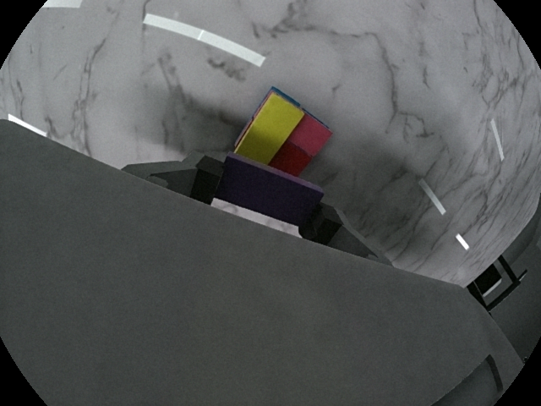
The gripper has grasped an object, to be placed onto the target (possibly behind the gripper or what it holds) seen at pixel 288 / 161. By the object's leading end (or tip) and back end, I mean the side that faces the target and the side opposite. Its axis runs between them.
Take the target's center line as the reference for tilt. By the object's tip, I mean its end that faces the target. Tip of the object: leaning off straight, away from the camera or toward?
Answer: Away
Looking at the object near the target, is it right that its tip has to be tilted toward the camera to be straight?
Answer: Yes
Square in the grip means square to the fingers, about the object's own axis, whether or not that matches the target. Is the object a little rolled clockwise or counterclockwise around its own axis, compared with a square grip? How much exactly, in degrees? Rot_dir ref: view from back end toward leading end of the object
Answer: Counterclockwise, 1°
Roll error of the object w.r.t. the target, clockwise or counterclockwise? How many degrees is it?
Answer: Counterclockwise, 10°
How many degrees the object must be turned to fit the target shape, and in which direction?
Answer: 10° clockwise
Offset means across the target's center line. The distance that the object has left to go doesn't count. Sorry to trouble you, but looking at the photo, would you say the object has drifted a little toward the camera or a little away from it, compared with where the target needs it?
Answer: toward
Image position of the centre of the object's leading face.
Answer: (268, 188)
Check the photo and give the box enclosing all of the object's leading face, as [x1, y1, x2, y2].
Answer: [215, 150, 320, 220]
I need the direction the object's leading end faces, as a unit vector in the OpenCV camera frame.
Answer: [-0.04, -0.50, 0.86]
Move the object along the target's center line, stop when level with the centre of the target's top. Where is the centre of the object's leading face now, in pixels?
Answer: (265, 155)
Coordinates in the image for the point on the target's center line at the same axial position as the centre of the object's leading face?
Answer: (298, 195)
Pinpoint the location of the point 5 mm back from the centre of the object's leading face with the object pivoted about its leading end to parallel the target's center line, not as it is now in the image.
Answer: (268, 194)
